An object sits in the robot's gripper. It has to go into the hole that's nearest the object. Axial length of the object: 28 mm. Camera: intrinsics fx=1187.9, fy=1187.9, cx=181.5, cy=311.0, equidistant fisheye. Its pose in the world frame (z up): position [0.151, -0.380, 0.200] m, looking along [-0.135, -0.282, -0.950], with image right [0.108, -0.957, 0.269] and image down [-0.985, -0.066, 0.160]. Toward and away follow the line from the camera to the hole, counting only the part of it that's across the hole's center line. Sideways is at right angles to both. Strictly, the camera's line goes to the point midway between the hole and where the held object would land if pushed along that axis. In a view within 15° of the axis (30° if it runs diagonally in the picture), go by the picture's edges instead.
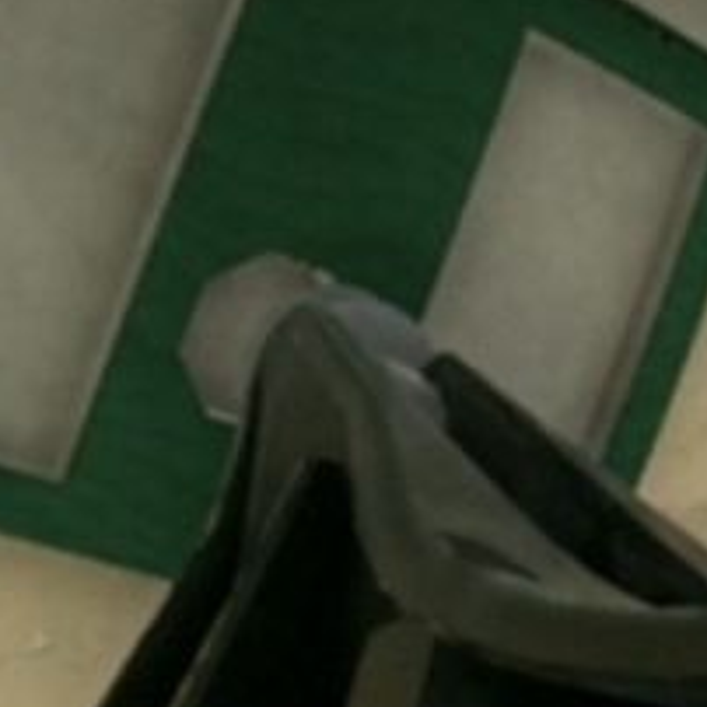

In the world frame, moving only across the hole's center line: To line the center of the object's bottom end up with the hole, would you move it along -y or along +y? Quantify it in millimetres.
4 mm -y
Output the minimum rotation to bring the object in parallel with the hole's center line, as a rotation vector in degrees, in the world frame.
[3, 4, 0]
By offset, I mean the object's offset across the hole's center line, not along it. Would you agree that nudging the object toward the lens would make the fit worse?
Yes
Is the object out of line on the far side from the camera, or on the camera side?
On the camera side, 4 mm.
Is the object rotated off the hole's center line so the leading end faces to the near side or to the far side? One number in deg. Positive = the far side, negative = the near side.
+1.8
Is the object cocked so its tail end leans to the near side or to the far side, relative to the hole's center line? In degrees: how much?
1.8° to the near side
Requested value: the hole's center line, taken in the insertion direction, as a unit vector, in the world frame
[0.00, 0.00, -1.00]
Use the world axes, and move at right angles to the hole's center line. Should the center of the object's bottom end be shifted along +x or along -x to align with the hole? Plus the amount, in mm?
2 mm -x
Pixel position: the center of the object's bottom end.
[323, 373]
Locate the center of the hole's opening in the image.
[271, 345]
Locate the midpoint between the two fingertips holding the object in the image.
[424, 329]
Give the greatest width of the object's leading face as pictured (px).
184
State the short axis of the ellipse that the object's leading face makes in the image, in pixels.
166
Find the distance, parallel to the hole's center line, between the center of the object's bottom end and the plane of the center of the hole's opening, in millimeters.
31 mm
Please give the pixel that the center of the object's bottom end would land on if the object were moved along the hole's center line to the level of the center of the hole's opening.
[252, 334]
